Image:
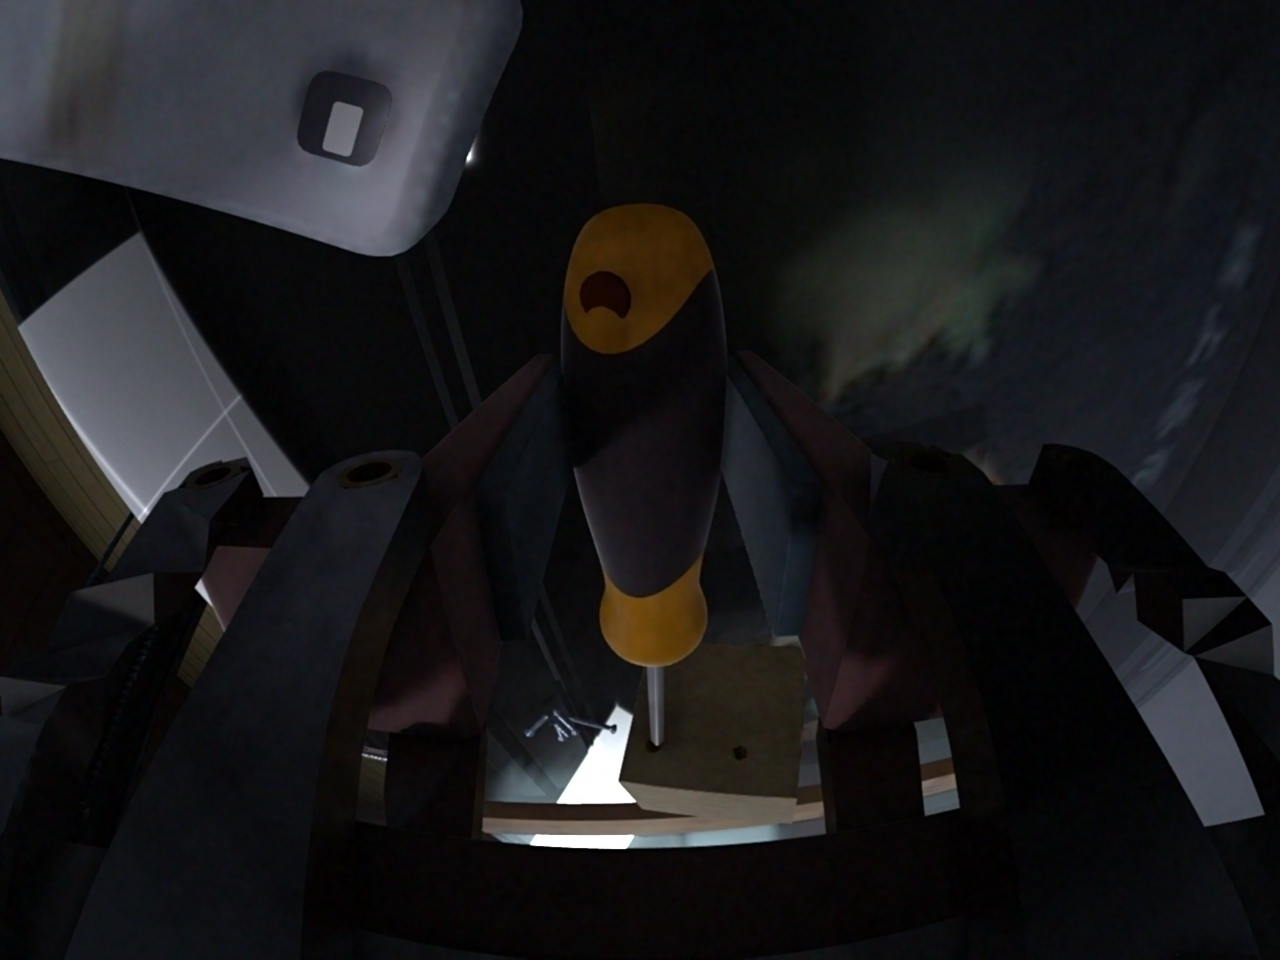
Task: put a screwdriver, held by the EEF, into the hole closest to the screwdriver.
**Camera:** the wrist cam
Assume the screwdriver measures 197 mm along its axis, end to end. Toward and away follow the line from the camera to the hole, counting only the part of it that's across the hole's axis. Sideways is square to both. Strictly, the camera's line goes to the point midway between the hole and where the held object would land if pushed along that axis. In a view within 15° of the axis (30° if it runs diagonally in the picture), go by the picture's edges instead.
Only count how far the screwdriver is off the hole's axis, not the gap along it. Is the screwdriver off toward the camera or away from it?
toward

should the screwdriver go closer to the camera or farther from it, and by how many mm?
farther from the camera, 0.9 mm

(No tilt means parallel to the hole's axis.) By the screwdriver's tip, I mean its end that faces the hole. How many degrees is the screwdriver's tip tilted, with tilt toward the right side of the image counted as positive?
-9.3°

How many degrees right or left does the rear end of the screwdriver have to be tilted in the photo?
9.3° left.

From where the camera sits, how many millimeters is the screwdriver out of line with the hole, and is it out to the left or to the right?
1.8 mm, to the right

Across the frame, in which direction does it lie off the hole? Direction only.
right
